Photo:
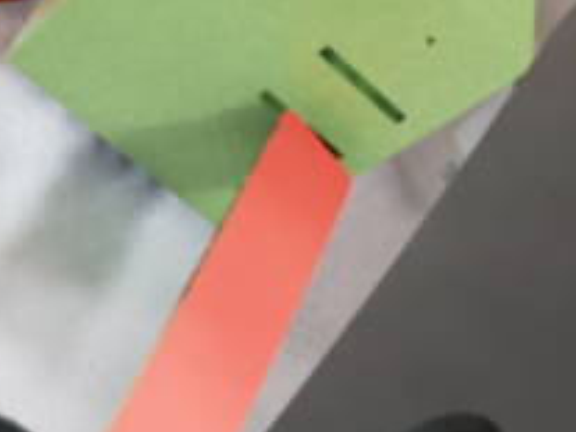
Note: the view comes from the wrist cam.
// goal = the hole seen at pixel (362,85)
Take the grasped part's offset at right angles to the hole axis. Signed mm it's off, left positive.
4.7 mm

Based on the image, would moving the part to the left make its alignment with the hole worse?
Yes

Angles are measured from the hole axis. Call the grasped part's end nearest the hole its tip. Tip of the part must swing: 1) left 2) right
1

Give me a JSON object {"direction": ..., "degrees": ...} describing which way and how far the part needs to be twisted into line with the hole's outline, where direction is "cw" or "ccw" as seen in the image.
{"direction": "ccw", "degrees": 5}

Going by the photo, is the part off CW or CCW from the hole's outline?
It's off 5° CW.

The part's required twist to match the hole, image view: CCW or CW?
CCW

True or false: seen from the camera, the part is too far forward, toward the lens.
False

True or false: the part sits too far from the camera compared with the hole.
True

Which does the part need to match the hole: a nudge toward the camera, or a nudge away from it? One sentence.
It needs a nudge toward the camera.
